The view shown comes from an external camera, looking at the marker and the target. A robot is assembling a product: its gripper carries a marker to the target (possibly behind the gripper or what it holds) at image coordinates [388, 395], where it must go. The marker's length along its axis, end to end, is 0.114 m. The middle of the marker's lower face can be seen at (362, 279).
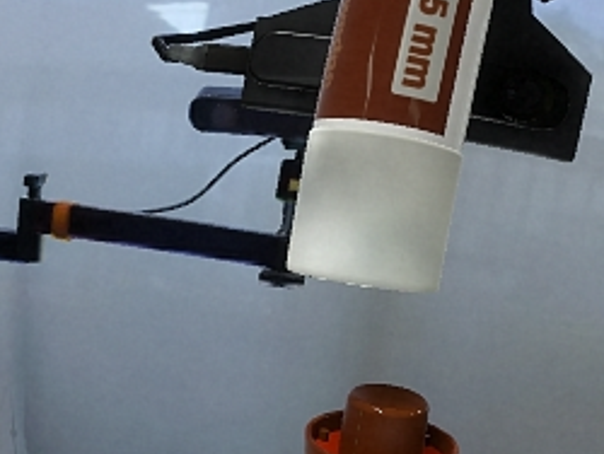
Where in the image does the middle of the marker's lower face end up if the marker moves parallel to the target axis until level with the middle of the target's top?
(346, 387)
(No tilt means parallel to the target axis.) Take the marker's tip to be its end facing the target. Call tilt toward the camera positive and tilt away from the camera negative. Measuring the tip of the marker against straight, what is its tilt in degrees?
+5°
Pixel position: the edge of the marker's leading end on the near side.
(358, 286)
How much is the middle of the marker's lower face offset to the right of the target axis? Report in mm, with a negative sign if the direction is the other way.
-5.1
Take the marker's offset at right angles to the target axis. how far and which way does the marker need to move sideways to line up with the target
5.1 mm right
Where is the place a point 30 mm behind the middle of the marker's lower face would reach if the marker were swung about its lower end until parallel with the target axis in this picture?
(410, 22)
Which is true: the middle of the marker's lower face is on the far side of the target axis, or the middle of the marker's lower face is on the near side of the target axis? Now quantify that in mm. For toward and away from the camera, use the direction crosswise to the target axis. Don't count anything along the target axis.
far side, 1.1 mm
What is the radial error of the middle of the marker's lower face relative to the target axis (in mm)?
5.2 mm
